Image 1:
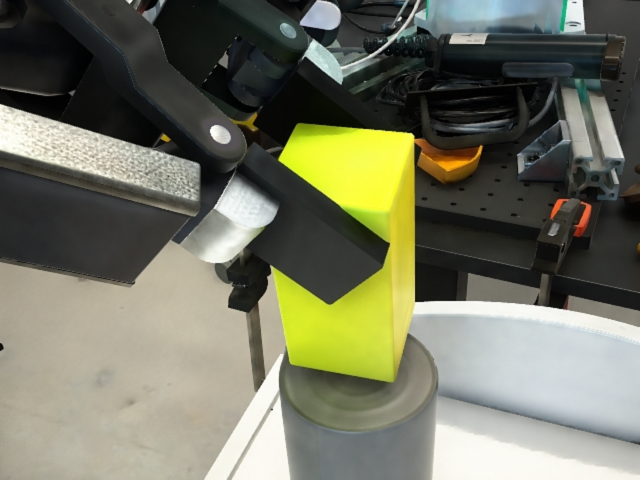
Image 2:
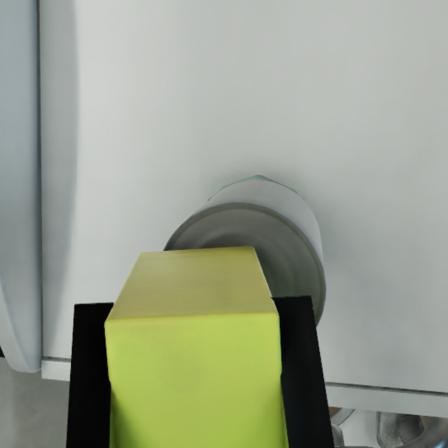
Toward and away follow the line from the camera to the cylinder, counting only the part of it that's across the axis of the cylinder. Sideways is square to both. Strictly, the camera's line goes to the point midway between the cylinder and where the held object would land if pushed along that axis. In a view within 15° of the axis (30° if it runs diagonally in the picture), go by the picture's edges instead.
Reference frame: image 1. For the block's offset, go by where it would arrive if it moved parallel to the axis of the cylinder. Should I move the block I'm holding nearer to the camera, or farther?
I should move it nearer.

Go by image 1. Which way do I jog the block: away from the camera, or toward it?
toward

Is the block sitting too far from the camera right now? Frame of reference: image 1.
Yes

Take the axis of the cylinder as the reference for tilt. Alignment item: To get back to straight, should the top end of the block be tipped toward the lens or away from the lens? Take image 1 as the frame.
The top end should be tipped 8.0° away from the lens.

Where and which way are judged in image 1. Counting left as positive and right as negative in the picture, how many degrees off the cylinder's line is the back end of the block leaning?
2.1°

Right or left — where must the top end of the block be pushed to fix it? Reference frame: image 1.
It must be pushed to the right.

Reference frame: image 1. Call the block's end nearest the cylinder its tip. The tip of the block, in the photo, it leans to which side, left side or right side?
right
